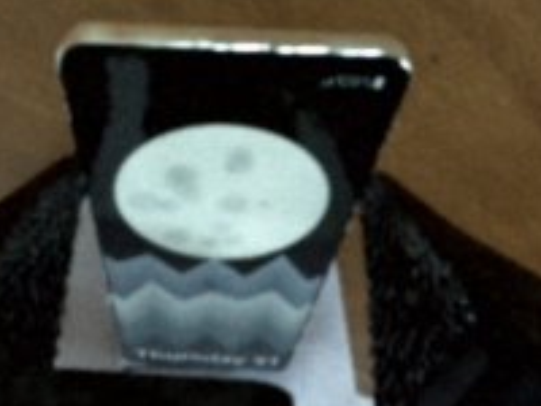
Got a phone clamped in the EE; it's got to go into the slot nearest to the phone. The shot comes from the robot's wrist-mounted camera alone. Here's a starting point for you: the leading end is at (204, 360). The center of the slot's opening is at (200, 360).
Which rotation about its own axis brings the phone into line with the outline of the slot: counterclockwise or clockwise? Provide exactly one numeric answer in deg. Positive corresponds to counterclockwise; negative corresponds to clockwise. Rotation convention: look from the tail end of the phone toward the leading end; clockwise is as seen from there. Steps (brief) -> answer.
Across its leading end, its midline runs from (130, 355) to (278, 364)
Matched to the slot, that would run from (130, 360) to (278, 360)
So it's rolled about 3° clockwise
Answer: 3
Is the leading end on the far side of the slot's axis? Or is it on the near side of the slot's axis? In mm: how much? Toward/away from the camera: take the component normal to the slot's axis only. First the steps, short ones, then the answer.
Leading end at (204, 360), slot at (200, 360)
Gap along the axis ≈ 0.6 mm
Pushed straight in, it lands at (204, 360)
Its miss has a component of 0.2 px to the near side
Scale that way ≈ 2.27 px/mm
Offset = 0.2 / 2.27 = 0.1 mm
Answer: near side, 0.1 mm
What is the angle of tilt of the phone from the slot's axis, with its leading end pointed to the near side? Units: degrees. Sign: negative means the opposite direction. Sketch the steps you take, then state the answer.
Leading end at (204, 360)
50 mm back along its center line: (209, 308)
If it were straight, that would be at (209, 322)
The difference has a component of 14.2 px to the far side
At about 2.64 px/mm, that's 14.2 / 2.64 = 5.4 mm
Its tail end leans asin(5.4 / 50) = 6° that way, so its leading end points to the near side
Answer: 6
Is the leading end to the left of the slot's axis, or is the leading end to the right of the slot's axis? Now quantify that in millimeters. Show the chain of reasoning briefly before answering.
Leading end at (204, 360), slot at (200, 360)
Gap along the axis ≈ 0.6 mm
Pushed straight in, it lands at (204, 360)
Its miss has a component of 3.6 px right
Scale that way ≈ 2.28 px/mm
Offset = 3.6 / 2.28 = 1.6 mm
Answer: right, 1.6 mm
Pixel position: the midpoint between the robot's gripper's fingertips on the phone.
(221, 181)
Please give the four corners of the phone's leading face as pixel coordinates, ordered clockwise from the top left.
(131, 348), (278, 356), (279, 373), (129, 363)
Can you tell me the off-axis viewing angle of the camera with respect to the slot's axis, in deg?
16°
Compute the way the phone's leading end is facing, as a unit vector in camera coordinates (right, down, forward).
[-0.01, 0.60, 0.80]
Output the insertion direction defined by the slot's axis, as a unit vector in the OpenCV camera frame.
[0.00, 0.51, 0.86]
